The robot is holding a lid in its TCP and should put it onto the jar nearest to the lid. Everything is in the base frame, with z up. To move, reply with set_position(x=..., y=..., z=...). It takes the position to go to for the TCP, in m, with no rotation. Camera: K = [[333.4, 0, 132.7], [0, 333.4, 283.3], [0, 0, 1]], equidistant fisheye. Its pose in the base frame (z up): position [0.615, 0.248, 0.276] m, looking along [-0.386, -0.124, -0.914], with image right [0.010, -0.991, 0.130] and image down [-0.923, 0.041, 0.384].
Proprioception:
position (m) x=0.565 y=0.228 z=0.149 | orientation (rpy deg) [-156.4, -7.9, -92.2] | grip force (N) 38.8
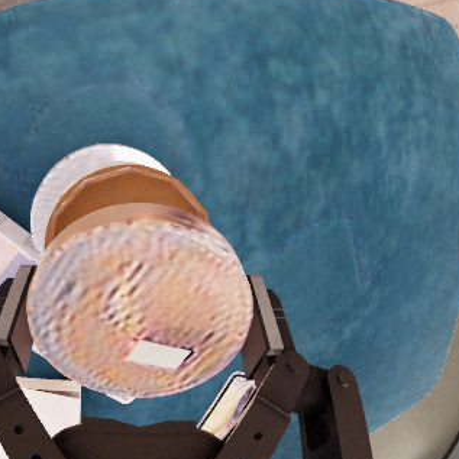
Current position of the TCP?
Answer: x=0.565 y=0.228 z=0.149

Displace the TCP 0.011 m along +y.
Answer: set_position(x=0.565, y=0.239, z=0.149)

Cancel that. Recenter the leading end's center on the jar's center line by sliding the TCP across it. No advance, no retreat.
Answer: set_position(x=0.577, y=0.228, z=0.149)
